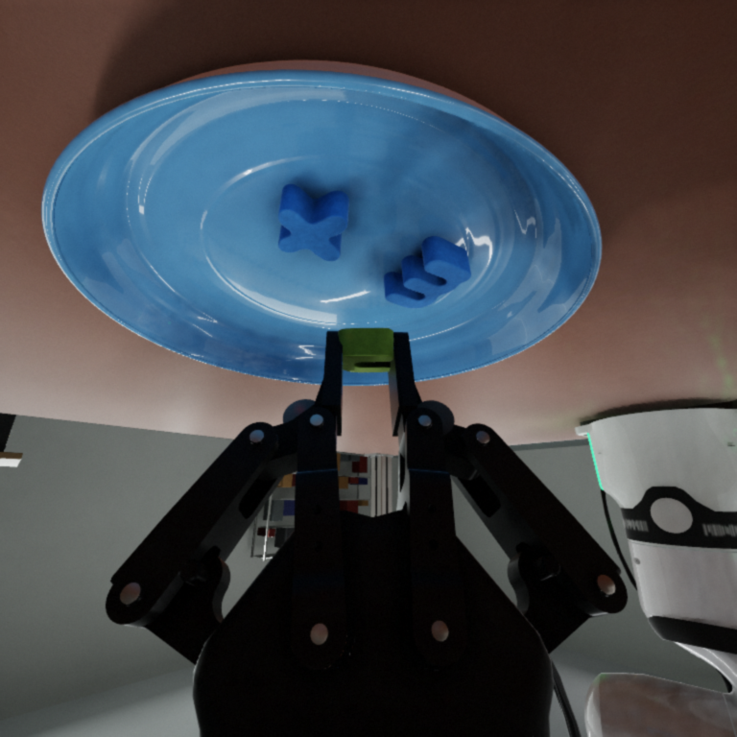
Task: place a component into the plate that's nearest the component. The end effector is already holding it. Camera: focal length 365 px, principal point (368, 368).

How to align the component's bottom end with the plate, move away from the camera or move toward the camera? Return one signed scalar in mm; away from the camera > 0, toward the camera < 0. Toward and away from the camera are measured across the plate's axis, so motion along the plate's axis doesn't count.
3.0
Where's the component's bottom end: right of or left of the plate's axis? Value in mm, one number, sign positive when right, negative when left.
13.0
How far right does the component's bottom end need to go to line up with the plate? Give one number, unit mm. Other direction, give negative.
-13.0
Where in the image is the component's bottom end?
(366, 338)
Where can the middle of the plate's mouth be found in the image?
(336, 321)
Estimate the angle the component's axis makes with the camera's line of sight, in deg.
67.1°
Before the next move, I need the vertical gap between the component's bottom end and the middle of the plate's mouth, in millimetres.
8.7 mm
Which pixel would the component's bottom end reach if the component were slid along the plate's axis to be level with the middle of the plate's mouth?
(366, 319)
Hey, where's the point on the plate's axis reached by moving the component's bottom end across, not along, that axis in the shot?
(336, 340)
